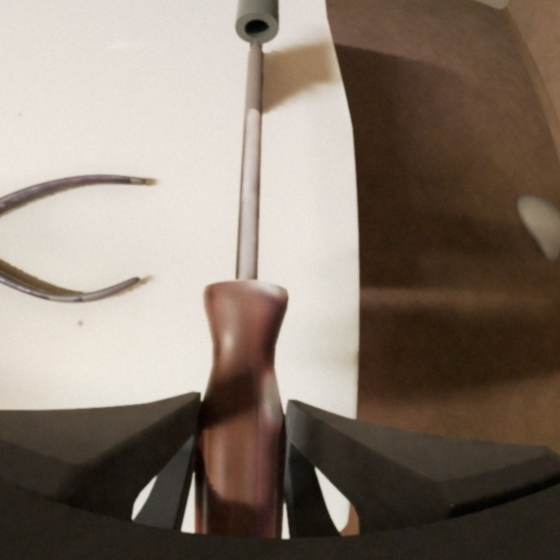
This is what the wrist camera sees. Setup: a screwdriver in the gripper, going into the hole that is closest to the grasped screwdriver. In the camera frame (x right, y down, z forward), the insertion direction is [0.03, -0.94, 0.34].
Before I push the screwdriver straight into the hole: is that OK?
No. Move the screwdriver 3.7 mm closer to the camera. Then push it straight in.
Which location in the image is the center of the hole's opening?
[256, 28]
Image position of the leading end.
[256, 41]
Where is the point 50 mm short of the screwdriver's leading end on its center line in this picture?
[252, 140]
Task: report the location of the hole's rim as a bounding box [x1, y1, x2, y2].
[244, 19, 269, 37]
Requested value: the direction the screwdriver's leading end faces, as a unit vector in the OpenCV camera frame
[0.03, -0.93, 0.36]
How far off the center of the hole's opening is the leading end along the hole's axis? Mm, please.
4.1 mm
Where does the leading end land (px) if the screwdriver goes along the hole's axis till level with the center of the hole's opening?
[256, 35]
